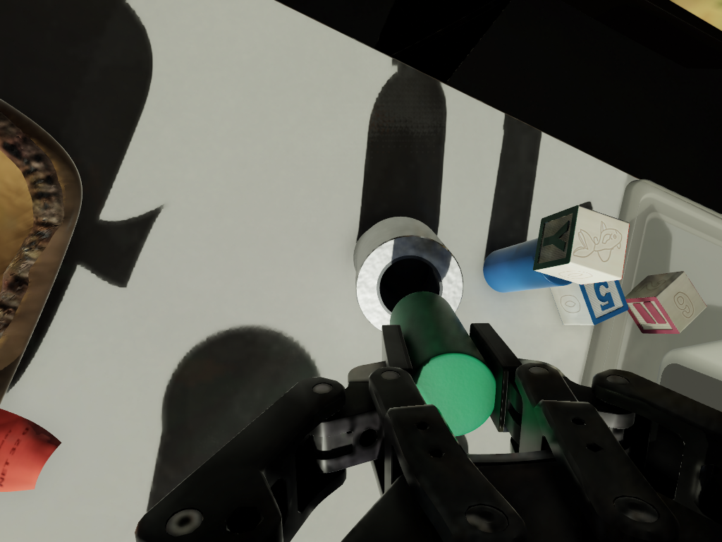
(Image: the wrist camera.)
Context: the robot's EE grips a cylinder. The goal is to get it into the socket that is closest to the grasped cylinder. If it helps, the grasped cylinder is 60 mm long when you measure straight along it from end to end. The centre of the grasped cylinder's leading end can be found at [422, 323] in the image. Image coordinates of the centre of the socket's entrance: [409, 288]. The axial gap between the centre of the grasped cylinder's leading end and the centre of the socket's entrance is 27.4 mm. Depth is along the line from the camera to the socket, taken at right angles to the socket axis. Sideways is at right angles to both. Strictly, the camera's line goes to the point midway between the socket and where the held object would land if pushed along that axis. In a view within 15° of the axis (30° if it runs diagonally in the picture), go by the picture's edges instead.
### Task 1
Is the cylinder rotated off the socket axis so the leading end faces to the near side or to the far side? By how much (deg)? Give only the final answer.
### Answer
Far side, 1°
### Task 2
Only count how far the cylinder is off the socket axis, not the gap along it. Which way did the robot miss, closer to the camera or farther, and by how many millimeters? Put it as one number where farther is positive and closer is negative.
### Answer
+7.4 mm
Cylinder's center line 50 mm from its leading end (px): [444, 377]
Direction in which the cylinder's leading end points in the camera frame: [-0.02, -0.25, 0.97]
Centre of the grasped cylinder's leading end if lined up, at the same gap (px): [416, 308]
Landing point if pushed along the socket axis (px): [414, 302]
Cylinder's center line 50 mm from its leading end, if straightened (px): [442, 380]
